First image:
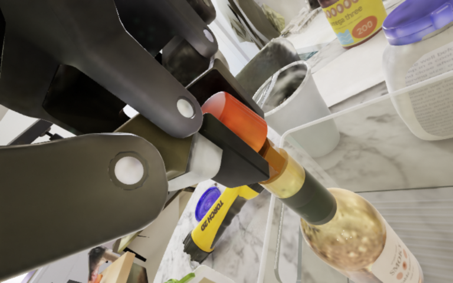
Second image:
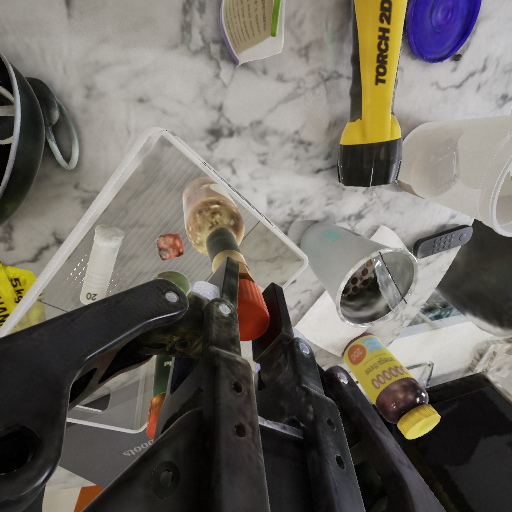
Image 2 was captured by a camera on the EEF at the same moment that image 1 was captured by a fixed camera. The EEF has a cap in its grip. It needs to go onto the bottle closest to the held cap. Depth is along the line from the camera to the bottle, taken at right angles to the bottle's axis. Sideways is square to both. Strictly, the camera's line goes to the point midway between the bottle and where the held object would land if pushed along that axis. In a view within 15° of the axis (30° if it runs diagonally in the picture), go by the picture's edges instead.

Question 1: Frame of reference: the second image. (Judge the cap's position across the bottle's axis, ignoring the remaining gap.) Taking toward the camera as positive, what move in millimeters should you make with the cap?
2.0 mm
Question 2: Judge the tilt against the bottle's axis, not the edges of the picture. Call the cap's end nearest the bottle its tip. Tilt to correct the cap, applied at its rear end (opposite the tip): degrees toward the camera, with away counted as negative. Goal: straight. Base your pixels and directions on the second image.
-6°
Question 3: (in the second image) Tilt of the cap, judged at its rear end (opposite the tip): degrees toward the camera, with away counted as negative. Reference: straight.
6°
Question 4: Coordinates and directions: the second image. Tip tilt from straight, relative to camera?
6° away from the camera.
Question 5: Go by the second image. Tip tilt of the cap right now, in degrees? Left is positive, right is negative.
-8°
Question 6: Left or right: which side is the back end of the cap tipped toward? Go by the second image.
Left
